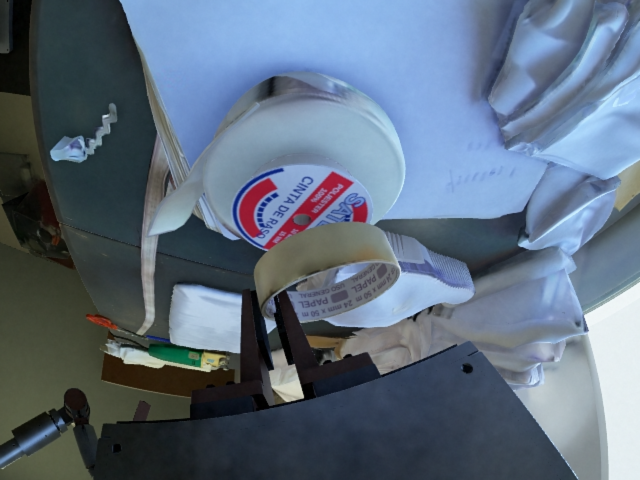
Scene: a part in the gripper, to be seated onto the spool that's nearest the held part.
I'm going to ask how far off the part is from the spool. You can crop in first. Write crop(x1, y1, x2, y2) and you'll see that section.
crop(200, 110, 470, 380)
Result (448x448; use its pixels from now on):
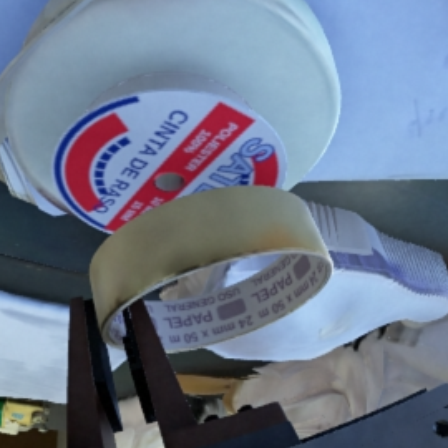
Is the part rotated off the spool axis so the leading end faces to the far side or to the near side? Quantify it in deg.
Near side, 2.5 deg
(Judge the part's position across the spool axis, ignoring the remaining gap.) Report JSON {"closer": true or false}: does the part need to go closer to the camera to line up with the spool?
{"closer": true}
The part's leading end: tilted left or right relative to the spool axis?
Left
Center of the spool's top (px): (170, 182)
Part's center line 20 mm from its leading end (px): (219, 306)
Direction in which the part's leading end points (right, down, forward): [-0.27, -0.82, 0.51]
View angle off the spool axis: 51.6 deg
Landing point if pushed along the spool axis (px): (199, 212)
